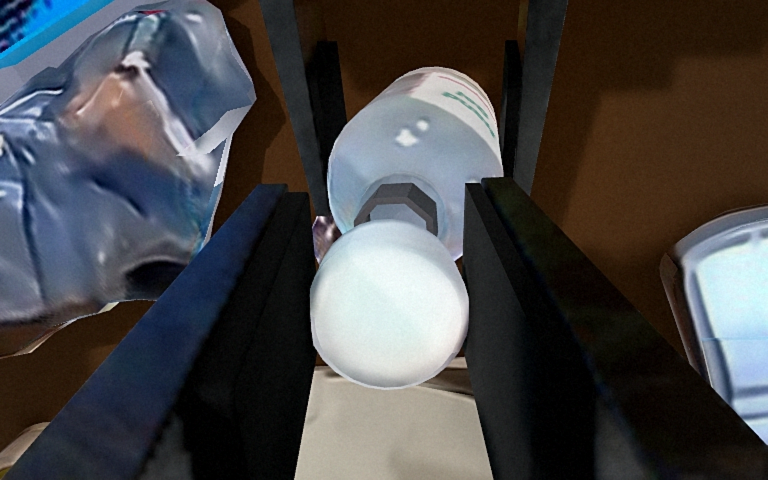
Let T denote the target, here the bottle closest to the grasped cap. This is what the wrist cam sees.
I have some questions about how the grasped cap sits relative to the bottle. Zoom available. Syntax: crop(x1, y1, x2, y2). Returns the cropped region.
crop(220, 30, 560, 370)
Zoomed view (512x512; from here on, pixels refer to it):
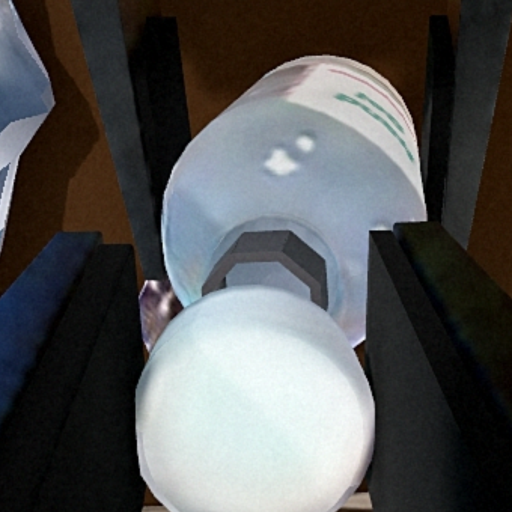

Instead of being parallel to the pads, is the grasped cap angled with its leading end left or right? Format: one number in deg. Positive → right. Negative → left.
0

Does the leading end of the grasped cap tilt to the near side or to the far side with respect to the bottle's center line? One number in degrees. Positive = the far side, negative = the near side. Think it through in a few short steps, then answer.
If it were straight, the grasped cap would be seen about 30° from end-on
It's seen about 18° from end-on
Its tail end leans 30 - 18 = 12° to the near side, so its leading end points to the far side
So: 12

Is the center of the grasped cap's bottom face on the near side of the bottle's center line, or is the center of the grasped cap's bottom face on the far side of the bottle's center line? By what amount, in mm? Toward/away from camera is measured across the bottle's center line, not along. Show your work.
Leading end at (253, 390), bottle at (262, 309)
Gap along the axis ≈ 26.5 mm
Pushed straight on, it lands at (283, 292)
Its miss has a component of 23.0 px to the near side
Scale that way ≈ 6.9 px/mm
Offset = 23.0 / 6.9 = 3.3 mm
So: 3.3 mm to the near side

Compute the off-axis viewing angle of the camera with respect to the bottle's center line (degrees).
25

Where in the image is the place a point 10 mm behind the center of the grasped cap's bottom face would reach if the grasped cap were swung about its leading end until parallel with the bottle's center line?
(236, 443)

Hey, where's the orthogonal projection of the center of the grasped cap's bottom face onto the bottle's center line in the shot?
(226, 410)
